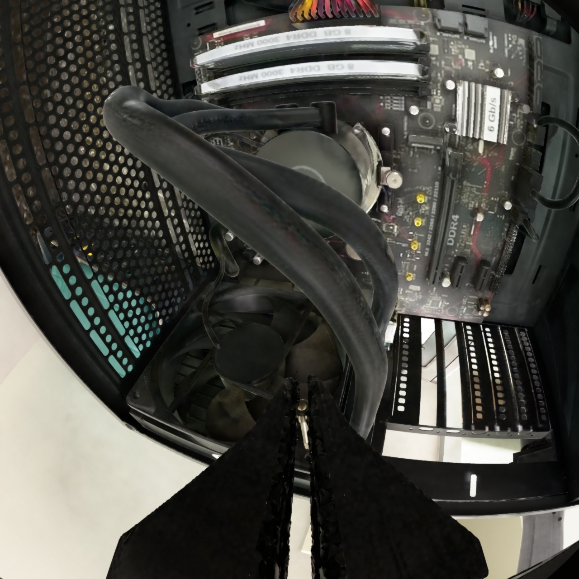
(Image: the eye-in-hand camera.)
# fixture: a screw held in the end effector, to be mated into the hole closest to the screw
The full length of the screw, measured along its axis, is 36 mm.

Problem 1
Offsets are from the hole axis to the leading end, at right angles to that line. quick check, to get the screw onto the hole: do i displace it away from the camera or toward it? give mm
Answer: toward the camera, 5.1 mm
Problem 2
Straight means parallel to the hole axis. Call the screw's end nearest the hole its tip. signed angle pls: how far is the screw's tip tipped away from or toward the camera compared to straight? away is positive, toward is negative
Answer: -4°
